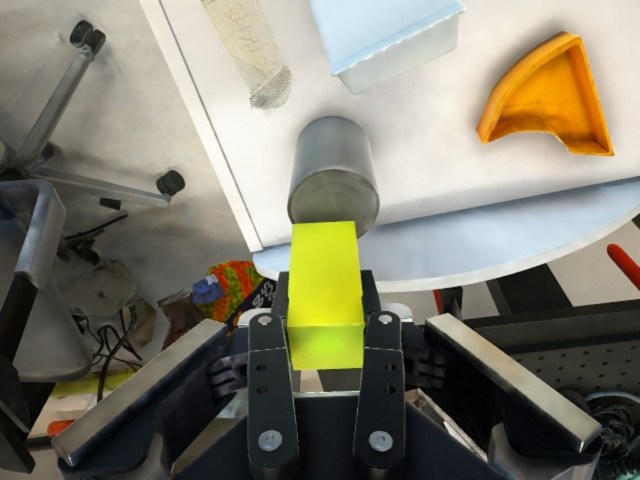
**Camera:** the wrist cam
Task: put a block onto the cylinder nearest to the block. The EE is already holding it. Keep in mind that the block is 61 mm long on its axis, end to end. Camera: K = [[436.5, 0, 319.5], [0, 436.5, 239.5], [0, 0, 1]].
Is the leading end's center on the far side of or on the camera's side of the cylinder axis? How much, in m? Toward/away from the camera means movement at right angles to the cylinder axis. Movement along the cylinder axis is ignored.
far side, 0.019 m
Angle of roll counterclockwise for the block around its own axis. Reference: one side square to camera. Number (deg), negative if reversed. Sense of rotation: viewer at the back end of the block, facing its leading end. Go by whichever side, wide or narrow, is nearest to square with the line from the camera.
2
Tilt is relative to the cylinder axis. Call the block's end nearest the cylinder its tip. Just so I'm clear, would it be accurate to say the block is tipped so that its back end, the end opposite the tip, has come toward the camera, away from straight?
No
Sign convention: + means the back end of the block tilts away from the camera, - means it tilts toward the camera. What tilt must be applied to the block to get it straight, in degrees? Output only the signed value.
-3
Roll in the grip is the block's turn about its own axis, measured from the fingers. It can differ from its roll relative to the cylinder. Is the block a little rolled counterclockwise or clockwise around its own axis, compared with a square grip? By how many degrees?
counterclockwise, 1°
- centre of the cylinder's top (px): [333, 208]
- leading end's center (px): [325, 244]
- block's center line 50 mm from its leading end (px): [326, 326]
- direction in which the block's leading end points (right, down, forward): [-0.01, -0.66, 0.75]
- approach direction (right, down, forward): [0.02, -0.61, 0.79]
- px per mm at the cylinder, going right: 2.1
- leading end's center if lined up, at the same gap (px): [333, 212]
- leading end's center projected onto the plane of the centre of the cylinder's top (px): [325, 241]
